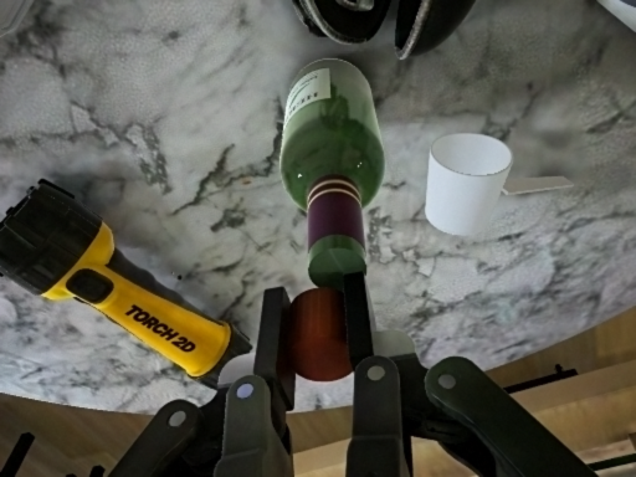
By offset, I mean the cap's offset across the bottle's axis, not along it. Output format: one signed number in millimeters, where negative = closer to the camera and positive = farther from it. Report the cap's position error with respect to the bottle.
13.4
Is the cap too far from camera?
Yes
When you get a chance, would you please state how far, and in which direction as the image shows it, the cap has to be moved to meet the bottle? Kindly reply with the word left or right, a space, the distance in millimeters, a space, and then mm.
right 5.6 mm
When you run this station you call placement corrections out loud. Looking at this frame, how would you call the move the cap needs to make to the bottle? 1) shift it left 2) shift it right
2
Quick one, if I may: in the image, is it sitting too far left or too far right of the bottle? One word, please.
left
